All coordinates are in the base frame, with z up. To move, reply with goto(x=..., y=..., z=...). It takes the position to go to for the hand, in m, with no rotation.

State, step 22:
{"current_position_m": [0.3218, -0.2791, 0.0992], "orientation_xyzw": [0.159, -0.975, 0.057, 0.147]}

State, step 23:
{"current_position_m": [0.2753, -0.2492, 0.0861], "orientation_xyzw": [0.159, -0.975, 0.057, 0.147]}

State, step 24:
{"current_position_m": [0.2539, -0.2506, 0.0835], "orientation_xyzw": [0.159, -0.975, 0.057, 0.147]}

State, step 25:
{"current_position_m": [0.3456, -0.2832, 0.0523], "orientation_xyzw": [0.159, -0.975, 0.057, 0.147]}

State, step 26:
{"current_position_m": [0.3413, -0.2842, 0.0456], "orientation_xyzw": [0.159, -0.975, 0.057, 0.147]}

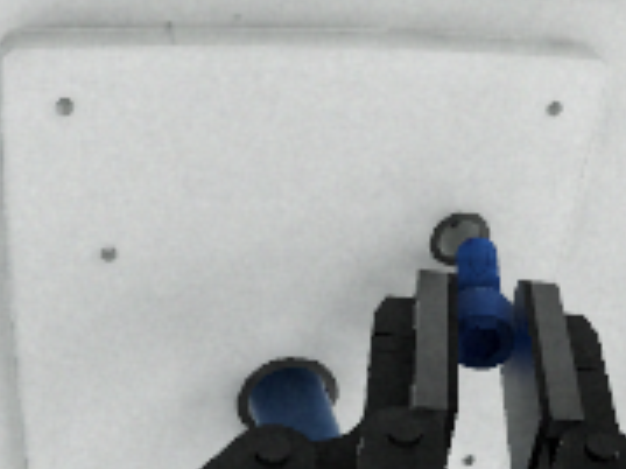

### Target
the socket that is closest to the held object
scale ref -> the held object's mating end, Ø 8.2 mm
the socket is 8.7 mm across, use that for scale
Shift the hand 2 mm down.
goto(x=0.3413, y=-0.2842, z=0.0436)
